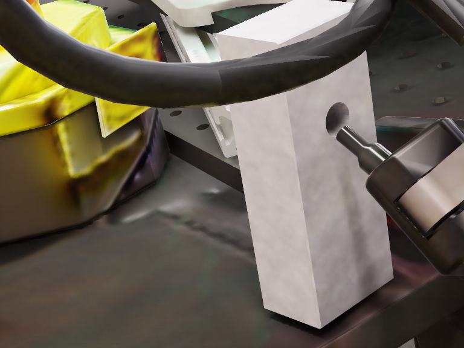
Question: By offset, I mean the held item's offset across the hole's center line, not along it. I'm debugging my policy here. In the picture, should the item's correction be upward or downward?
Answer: Upward

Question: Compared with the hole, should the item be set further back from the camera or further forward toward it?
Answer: Further back

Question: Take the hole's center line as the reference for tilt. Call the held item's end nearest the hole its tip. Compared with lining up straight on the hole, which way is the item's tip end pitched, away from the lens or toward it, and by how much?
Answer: Toward the lens, 8°

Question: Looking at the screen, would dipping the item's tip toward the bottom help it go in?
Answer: Yes

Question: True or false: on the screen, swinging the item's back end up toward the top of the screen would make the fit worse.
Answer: False

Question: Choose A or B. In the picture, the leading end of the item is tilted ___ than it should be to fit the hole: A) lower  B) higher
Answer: B
